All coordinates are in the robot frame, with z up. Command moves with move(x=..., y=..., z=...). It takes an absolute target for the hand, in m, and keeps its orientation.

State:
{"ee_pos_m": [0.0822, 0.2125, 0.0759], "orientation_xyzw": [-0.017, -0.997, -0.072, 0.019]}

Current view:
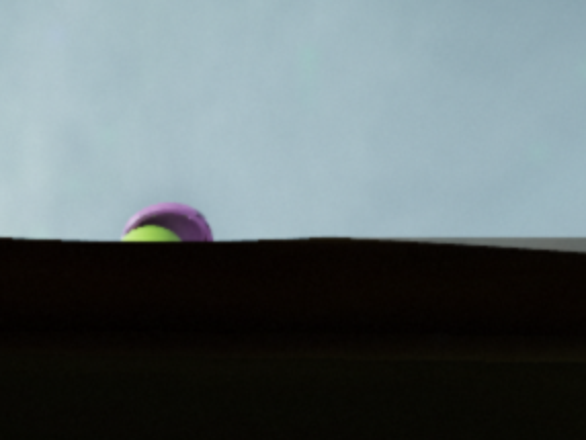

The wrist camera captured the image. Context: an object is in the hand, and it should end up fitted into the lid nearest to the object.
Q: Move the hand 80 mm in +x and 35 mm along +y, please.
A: move(x=0.1622, y=0.2475, z=0.0759)
